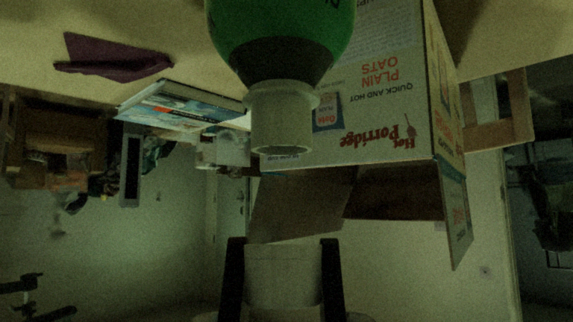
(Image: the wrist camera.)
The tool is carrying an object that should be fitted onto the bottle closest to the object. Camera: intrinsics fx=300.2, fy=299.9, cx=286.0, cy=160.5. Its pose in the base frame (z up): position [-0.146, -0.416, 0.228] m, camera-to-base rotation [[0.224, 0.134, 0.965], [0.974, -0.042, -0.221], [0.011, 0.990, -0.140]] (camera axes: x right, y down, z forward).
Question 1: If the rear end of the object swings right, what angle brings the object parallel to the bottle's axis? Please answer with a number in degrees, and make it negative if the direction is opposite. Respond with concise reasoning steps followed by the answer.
Leading end at (283, 244)
20 mm back along its center line: (283, 299)
If it were straight, that would be at (283, 298)
The difference has a component of 0.5 px left
At about 2.64 px/mm, that's 0.5 / 2.64 = 0.2 mm
Its rear end leans asin(0.2 / 20) = 1° that way, so its leading end points right
Final answer: 1

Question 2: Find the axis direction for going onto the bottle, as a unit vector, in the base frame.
[0.00, 0.00, -1.00]

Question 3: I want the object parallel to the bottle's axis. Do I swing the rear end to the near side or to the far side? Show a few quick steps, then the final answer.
If it were straight, the object would be seen about 97° from end-on
It's seen about 90° from end-on
Its rear end leans 97 - 90 = 7° to the near side, so its leading end points to the far side
Final answer: Far side

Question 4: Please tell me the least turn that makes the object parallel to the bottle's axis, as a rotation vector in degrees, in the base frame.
[1, 7, 0]

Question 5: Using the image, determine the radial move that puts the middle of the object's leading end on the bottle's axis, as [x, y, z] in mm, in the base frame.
[-0.1, -0.2, 0.0]

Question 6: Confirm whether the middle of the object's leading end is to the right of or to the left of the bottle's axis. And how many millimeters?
0.2 mm right

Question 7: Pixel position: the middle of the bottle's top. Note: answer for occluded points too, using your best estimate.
(281, 150)

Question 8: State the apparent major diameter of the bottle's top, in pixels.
61

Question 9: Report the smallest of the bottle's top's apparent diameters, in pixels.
11

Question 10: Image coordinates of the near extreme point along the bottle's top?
(281, 144)

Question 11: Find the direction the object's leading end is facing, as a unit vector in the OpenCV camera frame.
[0.00, -0.96, 0.26]

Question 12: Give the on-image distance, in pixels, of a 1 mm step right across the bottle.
2.4

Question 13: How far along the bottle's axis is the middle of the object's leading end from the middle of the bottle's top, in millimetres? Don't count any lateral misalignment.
37.2 mm

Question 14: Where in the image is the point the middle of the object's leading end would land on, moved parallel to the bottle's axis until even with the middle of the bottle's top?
(282, 150)
